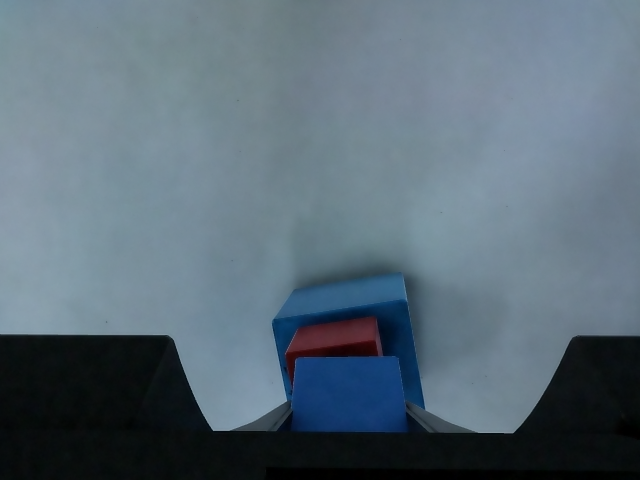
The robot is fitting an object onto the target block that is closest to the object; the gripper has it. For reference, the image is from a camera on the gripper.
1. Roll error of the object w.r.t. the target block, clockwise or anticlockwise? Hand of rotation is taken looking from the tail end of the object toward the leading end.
clockwise
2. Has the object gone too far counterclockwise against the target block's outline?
No
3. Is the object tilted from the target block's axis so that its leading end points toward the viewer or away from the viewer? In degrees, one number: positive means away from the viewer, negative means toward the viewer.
-19
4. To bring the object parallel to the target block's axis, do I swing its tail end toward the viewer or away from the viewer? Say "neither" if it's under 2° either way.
toward
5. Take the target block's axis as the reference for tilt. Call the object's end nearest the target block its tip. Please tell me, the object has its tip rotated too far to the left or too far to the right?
Too far to the left.
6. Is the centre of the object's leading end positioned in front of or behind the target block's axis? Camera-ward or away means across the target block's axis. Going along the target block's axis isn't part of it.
in front
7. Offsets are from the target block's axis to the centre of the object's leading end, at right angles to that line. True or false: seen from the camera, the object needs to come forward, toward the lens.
False
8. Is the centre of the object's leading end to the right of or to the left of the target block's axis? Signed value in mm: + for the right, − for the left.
2.8
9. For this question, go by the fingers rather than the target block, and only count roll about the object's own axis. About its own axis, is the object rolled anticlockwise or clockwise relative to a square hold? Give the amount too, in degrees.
1° anticlockwise
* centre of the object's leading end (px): x=347, y=393
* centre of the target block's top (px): x=338, y=392
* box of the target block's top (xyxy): [283, 339, 392, 443]
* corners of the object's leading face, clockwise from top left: x=295, y=356, x=398, y=354, x=395, y=429, x=300, y=429
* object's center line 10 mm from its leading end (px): x=347, y=419
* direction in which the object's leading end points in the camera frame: [0.03, -0.47, 0.88]
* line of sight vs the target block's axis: 24°
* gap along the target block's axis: 6.0 mm
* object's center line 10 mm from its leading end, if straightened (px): x=345, y=408
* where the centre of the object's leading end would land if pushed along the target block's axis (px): x=348, y=386
